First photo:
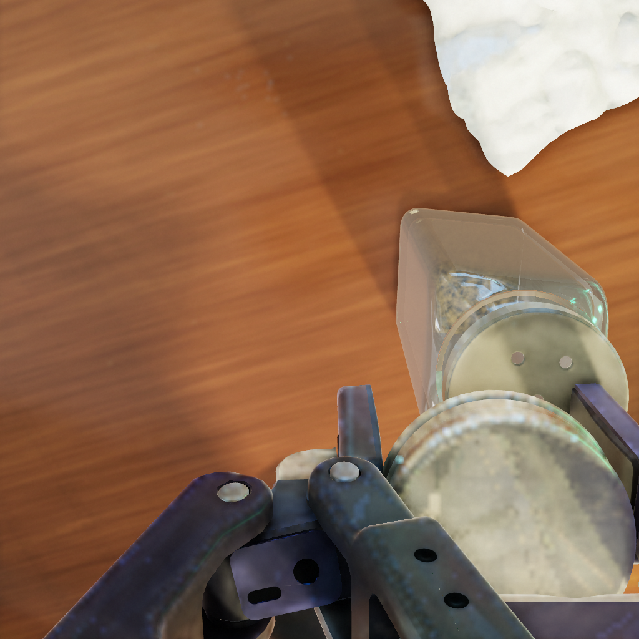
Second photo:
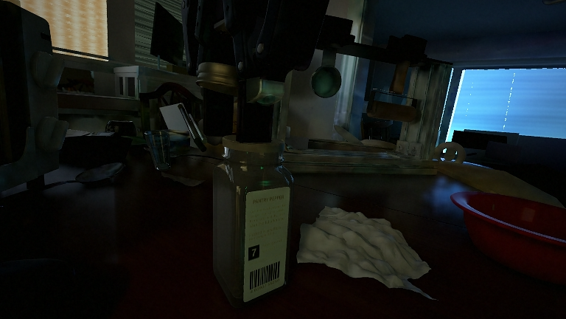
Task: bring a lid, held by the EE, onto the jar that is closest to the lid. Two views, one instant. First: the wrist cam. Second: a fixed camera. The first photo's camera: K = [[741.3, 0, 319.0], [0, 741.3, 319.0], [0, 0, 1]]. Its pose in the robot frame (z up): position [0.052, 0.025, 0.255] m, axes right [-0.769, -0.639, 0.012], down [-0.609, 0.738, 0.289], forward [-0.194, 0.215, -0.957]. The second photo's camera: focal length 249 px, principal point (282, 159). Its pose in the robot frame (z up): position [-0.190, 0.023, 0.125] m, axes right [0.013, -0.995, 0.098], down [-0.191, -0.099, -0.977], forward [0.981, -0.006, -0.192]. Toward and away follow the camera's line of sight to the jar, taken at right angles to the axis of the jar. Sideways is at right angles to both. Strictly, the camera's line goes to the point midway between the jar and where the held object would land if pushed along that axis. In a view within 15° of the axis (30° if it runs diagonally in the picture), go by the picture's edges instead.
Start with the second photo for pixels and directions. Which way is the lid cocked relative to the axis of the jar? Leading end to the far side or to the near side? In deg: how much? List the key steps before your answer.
If it were straight, the lid would be seen about 93° from end-on
It's seen about 96° from end-on
Its rear end leans 96 - 93 = 3° to the far side, so its leading end points to the near side
Final answer: 3° to the near side
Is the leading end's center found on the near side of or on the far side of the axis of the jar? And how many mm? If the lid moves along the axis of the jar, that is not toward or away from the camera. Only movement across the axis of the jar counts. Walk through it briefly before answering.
The second photo: leading end at (232, 92), jar at (253, 138)
The first photo: leading end at (497, 511), jar at (536, 402)
Let g be the gap along the axis, d the offset away from the second photo's camera, and s the offset to the right in the second photo
s ≈ -16.0 mm
In the second photo it looks 29.0 mm out along the axis: 0.99 g + 0.12 d + 0.01 s = 29.0
In the first photo it looks 12.4 mm out along the axis: 0.48 g - 0.81 d - 0.33 s = 12.4
Solving: g = 28.5 mm, d = 8.1 mm
Final answer: 8.1 mm to the far side
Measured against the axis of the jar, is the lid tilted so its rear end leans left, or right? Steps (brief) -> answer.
Leading end at (232, 92)
10 mm back along its center line: (234, 76)
If it were straight, that would be at (233, 76)
The difference has a component of 1.5 px right
At about 1.58 px/mm, that's 1.5 / 1.58 = 0.9 mm
Its rear end leans asin(0.9 / 10) = 5° that way, so its leading end points left
Final answer: right
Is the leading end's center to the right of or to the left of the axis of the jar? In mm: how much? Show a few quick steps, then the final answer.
Leading end at (232, 92), jar at (253, 138)
Gap along the axis ≈ 28.4 mm
Pushed straight on, it lands at (229, 135)
Its miss has a component of 24.3 px left
Scale that way ≈ 1.52 px/mm
Offset = 24.3 / 1.52 = 16.0 mm
Final answer: 16.0 mm left
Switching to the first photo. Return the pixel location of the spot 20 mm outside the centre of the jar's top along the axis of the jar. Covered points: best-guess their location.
(567, 443)
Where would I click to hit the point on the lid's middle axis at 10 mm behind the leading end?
(511, 535)
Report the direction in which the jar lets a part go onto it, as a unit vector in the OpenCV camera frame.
[-0.01, -0.29, 0.96]
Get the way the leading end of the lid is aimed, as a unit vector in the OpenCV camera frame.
[0.00, -0.18, 0.98]
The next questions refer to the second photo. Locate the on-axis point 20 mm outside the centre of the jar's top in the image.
(256, 107)
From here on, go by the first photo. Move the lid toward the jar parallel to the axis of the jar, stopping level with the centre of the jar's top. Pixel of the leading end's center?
(466, 443)
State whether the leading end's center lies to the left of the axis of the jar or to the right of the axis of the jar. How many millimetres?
17.8 mm left
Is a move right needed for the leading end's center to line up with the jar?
yes
